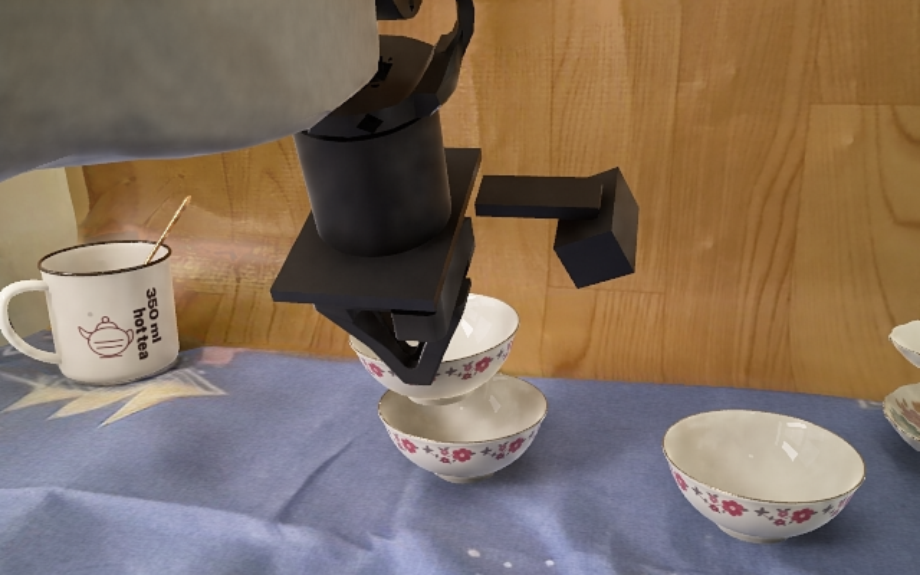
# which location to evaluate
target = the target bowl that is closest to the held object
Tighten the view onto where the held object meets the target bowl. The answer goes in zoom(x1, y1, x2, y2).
zoom(240, 185, 630, 575)
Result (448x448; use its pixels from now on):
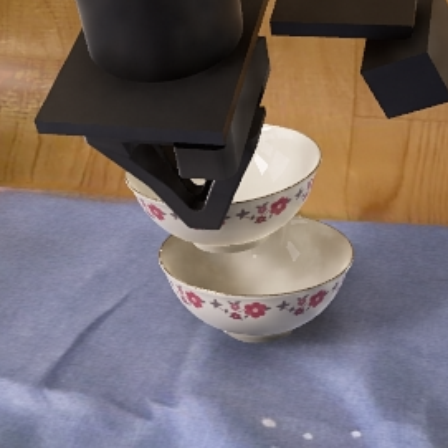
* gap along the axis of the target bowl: 5 mm
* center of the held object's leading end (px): (231, 233)
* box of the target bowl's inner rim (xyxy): [161, 213, 349, 294]
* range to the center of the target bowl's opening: 47.2 cm
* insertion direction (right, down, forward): [0.01, 0.95, 0.30]
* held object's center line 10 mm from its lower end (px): (229, 214)

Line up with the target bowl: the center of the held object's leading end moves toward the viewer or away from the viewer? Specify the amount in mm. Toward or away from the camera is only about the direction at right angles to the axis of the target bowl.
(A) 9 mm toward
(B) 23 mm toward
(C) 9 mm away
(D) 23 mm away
A
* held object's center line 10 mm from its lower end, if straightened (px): (231, 214)

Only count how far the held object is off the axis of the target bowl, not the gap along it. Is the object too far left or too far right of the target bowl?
left

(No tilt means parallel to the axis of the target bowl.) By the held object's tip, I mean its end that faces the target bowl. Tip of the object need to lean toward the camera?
Yes

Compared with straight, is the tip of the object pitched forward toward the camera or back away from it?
The tip is pitched back away from the camera.

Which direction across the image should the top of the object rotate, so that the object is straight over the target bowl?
Right

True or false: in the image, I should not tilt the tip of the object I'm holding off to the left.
False
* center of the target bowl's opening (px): (256, 250)
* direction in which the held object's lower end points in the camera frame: [0.09, 0.93, 0.36]
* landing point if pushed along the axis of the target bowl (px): (231, 242)
